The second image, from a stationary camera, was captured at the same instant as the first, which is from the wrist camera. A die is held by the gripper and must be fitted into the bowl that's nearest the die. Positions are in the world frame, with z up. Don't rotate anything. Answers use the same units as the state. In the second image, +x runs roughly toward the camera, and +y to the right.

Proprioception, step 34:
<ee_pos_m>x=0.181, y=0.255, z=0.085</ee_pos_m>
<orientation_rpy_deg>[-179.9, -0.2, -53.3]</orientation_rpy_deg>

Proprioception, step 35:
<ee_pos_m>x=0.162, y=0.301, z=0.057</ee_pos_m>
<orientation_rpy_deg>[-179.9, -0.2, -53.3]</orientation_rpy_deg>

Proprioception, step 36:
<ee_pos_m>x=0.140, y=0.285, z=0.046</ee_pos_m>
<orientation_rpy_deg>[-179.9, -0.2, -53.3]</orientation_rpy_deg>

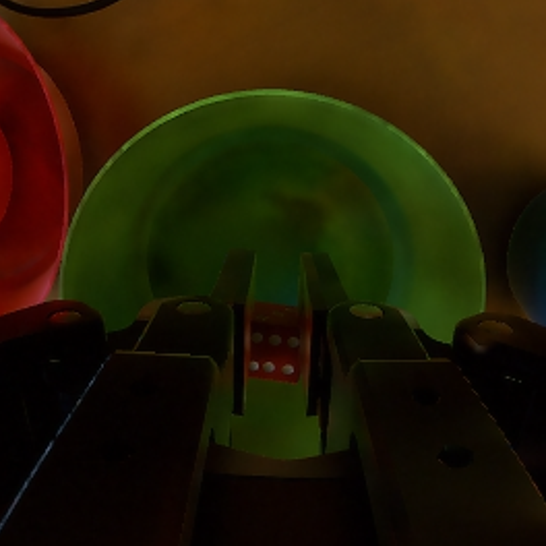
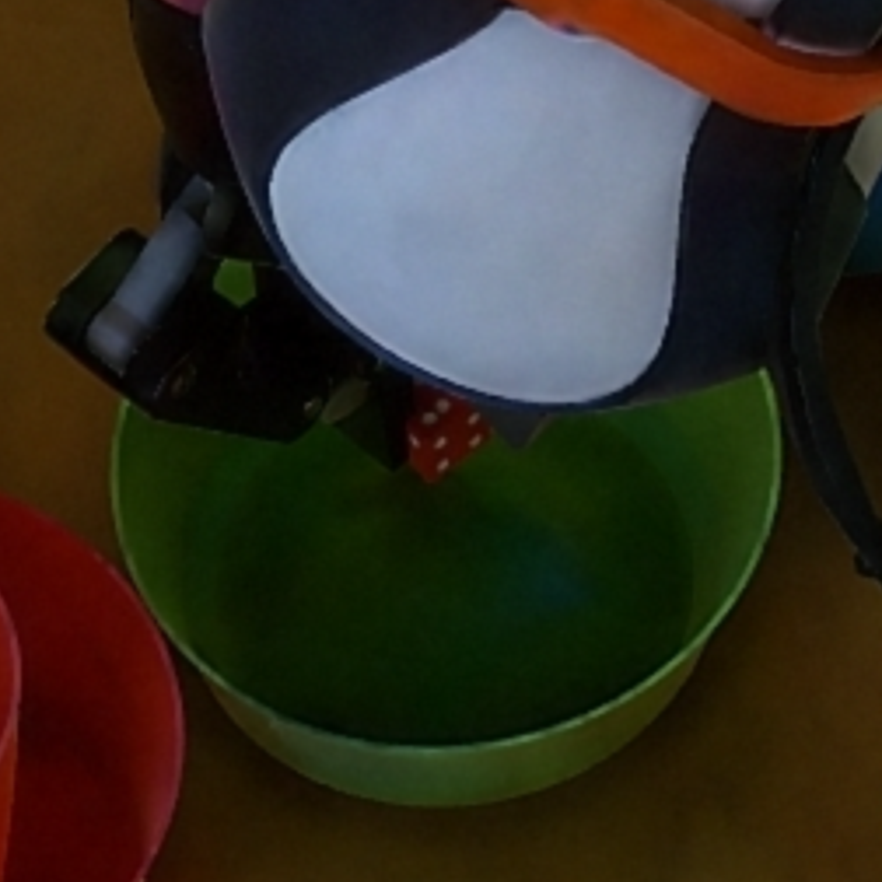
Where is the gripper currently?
x=0.140, y=0.285, z=0.046
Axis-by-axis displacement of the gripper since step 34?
x=-0.041, y=0.030, z=-0.039
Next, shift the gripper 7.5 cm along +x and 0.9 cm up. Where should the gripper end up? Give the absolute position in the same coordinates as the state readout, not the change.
x=0.215, y=0.285, z=0.055
